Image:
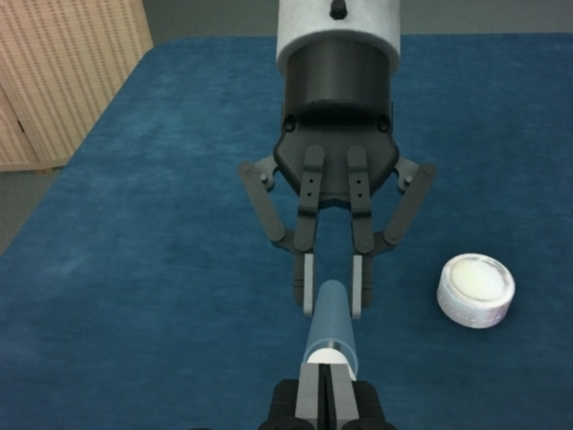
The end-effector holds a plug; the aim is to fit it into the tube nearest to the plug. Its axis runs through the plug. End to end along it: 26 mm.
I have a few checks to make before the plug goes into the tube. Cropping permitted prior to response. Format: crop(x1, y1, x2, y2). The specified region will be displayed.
crop(260, 310, 380, 430)
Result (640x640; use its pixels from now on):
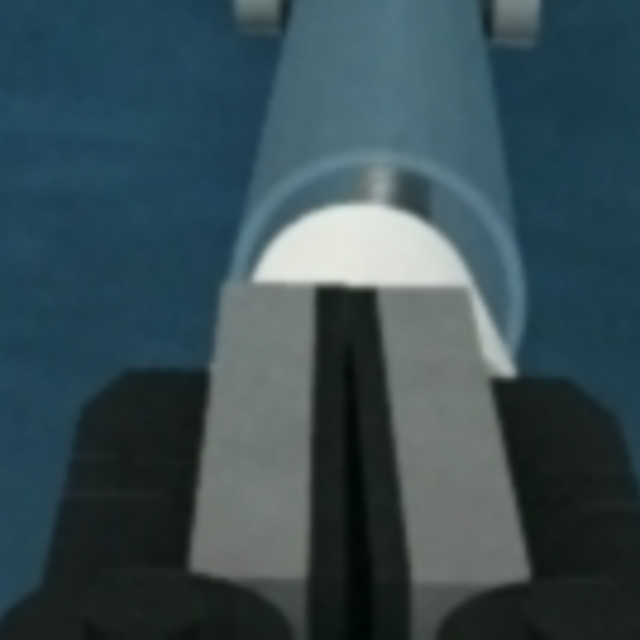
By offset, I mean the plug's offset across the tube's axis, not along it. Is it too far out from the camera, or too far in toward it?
Too far in toward the camera, 3.1 mm.
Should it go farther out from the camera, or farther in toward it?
Farther out from the camera, 3.1 mm.
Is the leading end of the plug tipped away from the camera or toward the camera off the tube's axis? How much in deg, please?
toward, 5 degrees
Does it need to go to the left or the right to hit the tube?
right
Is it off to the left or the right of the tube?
left
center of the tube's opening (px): (376, 300)
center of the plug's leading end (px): (362, 313)
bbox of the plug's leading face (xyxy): [245, 199, 479, 426]
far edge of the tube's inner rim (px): (373, 432)
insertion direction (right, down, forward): [0.09, 0.02, 1.00]
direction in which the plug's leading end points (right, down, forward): [0.08, -0.07, 0.99]
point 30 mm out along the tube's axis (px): (374, 440)
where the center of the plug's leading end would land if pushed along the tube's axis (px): (363, 255)
